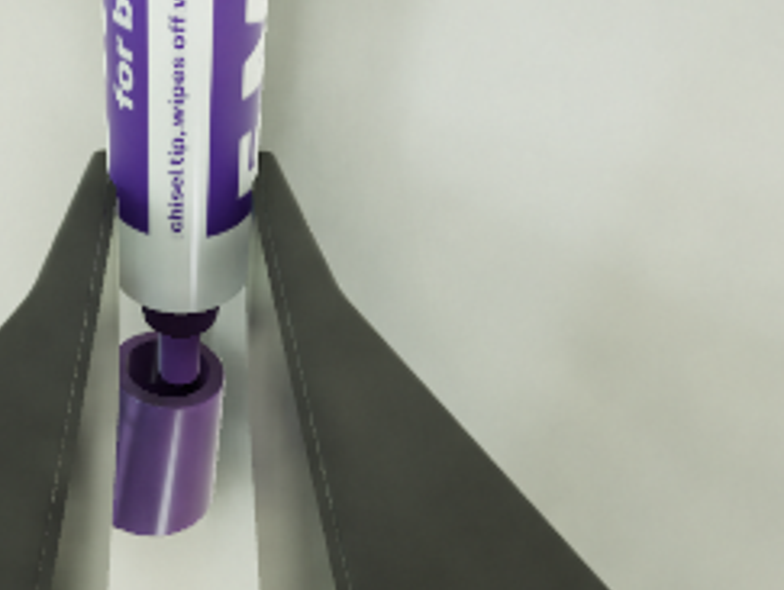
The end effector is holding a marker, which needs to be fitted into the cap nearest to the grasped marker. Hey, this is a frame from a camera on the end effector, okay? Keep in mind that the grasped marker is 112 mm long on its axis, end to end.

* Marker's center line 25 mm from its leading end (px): [181, 228]
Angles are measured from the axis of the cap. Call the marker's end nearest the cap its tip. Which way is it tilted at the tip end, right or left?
right
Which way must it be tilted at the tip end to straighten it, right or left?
left
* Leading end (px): [179, 381]
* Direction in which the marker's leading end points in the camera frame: [-0.04, 0.77, 0.64]
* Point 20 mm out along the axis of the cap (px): [187, 247]
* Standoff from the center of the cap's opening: 4 mm
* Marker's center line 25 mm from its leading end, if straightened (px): [207, 222]
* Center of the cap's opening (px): [167, 367]
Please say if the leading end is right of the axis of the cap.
Yes
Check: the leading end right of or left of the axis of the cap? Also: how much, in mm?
2 mm right
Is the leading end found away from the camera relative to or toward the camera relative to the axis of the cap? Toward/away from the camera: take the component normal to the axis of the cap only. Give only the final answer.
Toward
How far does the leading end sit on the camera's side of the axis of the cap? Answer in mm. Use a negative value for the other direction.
7
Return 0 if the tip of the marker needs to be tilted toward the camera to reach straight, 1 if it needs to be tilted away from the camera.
0
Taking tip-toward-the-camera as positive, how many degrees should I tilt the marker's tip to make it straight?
4 degrees
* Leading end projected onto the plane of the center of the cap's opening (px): [175, 407]
